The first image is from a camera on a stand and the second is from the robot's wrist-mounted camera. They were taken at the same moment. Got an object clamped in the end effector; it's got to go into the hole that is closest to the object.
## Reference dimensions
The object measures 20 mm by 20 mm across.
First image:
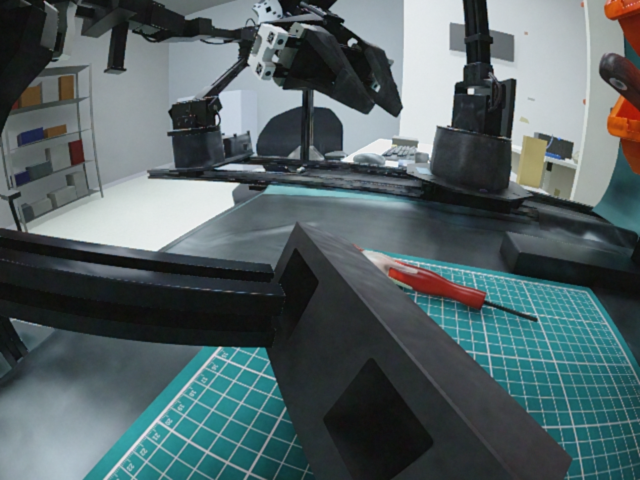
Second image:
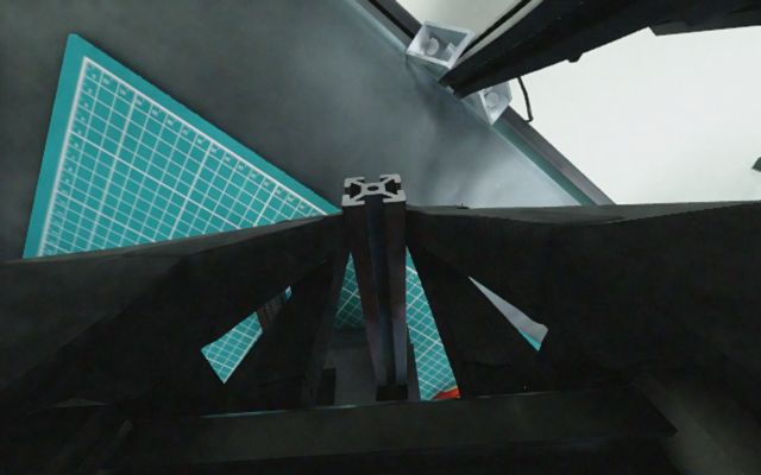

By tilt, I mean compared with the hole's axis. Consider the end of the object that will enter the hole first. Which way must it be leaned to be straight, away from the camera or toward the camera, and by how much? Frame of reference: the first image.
Away from the camera, 5.7°

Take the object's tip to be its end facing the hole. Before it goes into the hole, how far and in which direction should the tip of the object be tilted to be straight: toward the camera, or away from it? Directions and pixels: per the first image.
5.7° away from the camera

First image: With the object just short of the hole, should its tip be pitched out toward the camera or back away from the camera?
Back away from the camera

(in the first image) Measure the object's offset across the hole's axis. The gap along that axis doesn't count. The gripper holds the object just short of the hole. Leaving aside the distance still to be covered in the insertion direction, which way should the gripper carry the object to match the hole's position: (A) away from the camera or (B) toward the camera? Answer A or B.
B

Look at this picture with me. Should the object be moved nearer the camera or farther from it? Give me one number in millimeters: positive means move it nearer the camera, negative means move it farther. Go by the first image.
+4 mm

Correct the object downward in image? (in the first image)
No

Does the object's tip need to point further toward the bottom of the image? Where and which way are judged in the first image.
Yes

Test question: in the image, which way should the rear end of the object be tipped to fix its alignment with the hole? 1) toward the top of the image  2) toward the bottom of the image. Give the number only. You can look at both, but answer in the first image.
1

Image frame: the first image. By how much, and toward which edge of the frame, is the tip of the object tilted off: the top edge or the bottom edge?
8.5° toward the top edge
